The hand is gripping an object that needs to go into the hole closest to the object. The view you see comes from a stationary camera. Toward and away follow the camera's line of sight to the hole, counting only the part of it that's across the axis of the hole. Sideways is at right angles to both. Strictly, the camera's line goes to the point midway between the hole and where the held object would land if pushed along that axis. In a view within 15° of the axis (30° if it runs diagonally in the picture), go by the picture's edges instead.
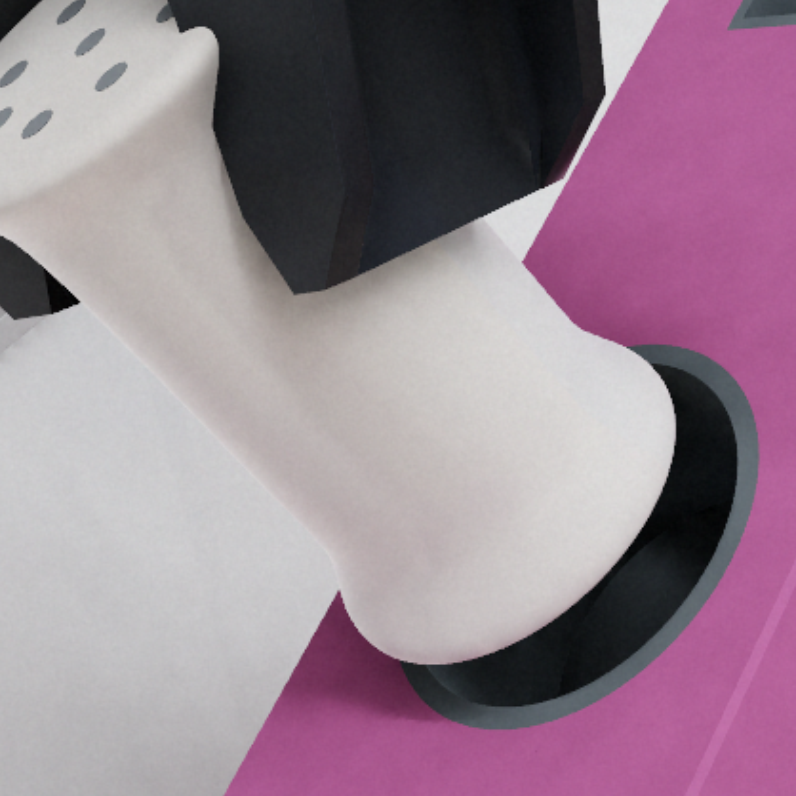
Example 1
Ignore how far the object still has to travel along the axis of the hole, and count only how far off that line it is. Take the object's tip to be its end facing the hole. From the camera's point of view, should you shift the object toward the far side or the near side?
The near side
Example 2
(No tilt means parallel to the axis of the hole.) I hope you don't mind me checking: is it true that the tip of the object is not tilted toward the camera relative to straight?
No
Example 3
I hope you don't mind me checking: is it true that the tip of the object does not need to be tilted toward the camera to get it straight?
Yes
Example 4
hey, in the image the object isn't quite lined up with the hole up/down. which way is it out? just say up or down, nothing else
down
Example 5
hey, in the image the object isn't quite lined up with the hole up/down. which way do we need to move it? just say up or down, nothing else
up
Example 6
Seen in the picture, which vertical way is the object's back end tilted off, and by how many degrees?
Up, 5°
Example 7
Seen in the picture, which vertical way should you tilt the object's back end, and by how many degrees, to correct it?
Down, 5°
